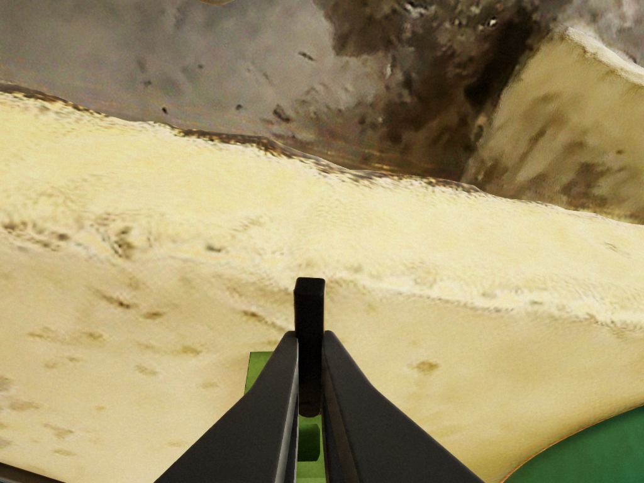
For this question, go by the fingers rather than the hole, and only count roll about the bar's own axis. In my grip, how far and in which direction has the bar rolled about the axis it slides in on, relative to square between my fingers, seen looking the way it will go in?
7.3° clockwise
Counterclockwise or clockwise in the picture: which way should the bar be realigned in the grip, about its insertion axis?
counterclockwise
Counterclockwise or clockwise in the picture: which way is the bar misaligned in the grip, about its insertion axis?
clockwise
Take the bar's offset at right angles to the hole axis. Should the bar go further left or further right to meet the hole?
left
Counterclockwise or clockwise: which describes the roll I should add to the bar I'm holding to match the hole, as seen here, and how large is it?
Counterclockwise, 4.7°.
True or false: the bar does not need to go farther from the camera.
True
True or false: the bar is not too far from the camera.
False
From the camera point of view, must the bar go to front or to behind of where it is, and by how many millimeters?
To front, 2 mm
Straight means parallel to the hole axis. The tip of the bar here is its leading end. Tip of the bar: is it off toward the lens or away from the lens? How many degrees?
Toward the lens, 5.5°
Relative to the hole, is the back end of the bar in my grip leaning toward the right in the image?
Yes
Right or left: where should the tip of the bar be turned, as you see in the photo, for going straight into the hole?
right
